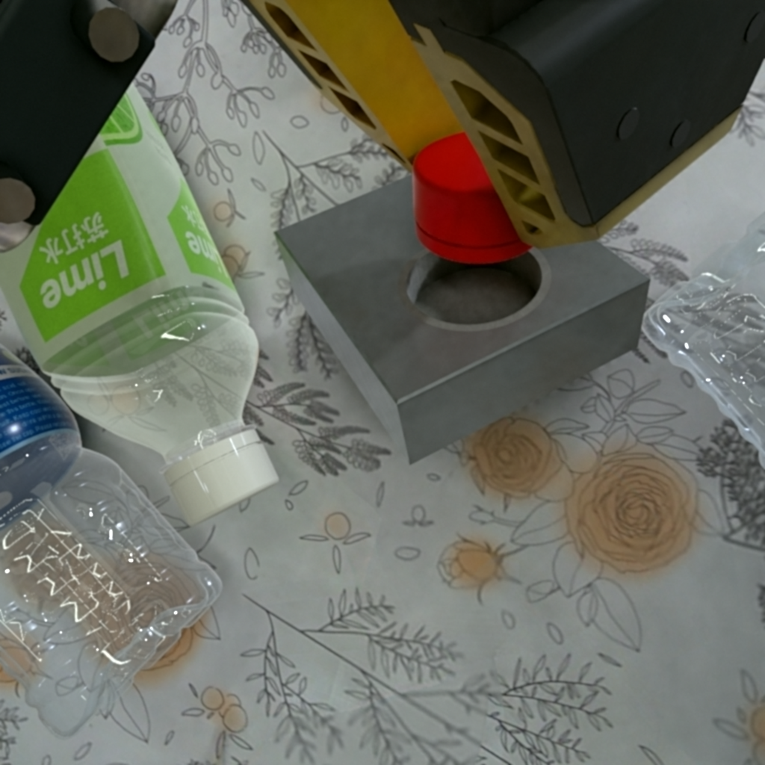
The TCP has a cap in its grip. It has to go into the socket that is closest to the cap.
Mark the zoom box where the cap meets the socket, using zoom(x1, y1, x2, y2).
zoom(270, 110, 570, 410)
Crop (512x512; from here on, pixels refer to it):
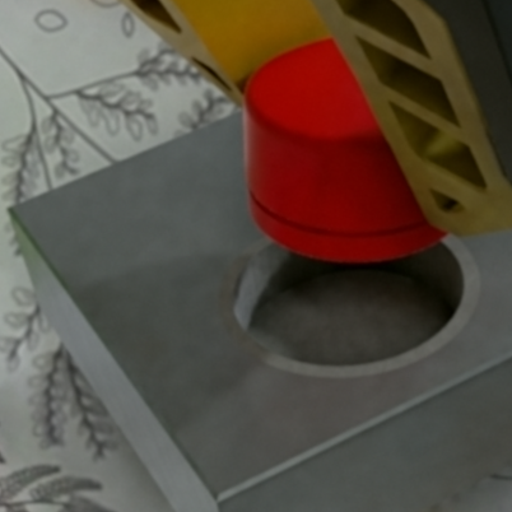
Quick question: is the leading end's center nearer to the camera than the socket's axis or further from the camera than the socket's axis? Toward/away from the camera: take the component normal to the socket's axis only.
further
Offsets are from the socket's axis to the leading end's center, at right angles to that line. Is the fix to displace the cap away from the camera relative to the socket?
No
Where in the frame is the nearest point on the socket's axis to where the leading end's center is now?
(342, 224)
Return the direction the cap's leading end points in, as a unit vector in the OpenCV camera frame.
[0.09, 0.69, 0.71]
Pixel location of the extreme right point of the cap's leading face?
(469, 193)
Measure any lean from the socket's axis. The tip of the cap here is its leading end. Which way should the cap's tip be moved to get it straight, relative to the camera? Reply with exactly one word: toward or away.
away
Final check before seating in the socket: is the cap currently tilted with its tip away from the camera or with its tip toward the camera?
It is tilted with its tip 2.5° toward the camera.
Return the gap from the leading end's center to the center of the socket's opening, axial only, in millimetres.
10.7
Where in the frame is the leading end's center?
(357, 198)
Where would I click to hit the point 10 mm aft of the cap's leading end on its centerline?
(359, 131)
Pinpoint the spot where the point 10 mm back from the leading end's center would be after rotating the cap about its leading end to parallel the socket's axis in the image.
(354, 133)
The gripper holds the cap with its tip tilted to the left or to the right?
The tip is tilted to the left.
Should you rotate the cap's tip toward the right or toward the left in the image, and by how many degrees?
Toward the right, 3.7°
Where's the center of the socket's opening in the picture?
(346, 286)
